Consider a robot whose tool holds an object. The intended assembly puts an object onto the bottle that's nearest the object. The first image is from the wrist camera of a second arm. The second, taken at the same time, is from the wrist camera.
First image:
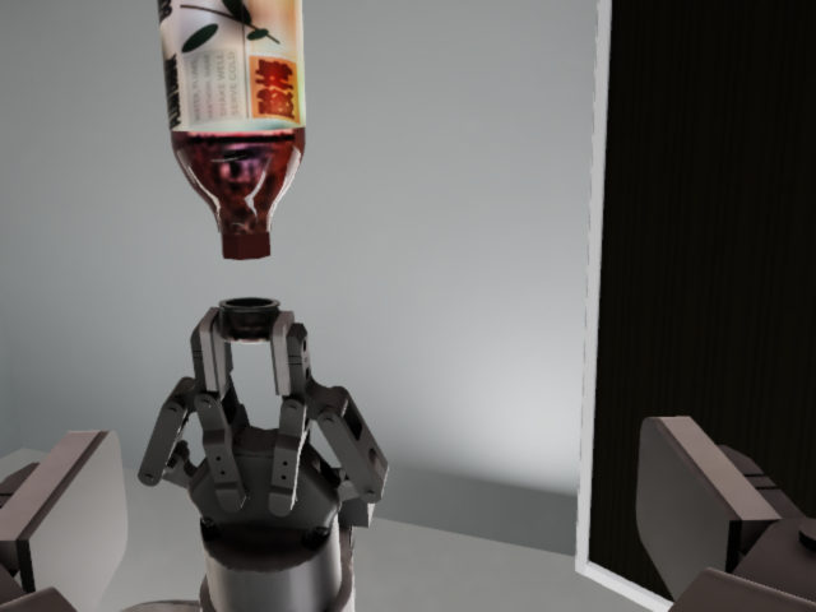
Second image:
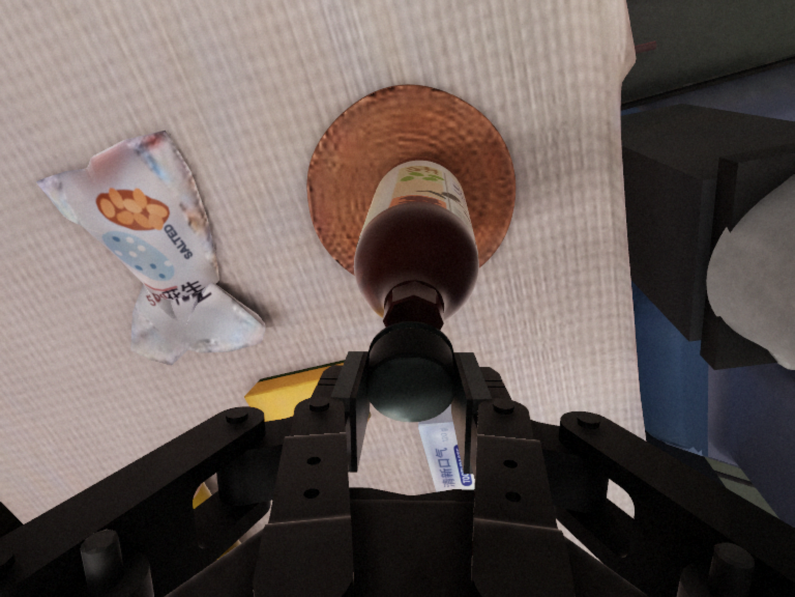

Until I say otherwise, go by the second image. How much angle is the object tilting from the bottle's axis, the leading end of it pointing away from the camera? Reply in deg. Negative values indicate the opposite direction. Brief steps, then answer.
Leading end at x=411, y=356
10 mm back along its center line: x=410, y=375
If it were straight, that would be at x=410, y=373
The difference has a component of 2.1 px away from the camera
At about 2.5 px/mm, that's 2.1 / 2.5 = 0.8 mm
Its rear end leans asin(0.8 / 10) = 5° that way, so its leading end points toward the camera
So: -5
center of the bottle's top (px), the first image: x=246, y=255
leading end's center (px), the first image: x=249, y=302
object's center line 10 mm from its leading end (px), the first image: x=249, y=322
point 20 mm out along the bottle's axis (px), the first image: x=249, y=295
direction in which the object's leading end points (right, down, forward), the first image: [0.02, -0.98, -0.18]
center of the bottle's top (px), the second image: x=413, y=322
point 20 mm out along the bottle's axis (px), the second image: x=411, y=350
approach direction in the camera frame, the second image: [0.06, -0.45, 0.89]
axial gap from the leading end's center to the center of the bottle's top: 23.5 mm
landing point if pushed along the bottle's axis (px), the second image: x=412, y=322
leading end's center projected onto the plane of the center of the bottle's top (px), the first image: x=246, y=255

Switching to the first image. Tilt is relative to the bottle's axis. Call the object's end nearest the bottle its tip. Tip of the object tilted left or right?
Right

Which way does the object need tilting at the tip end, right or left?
Left
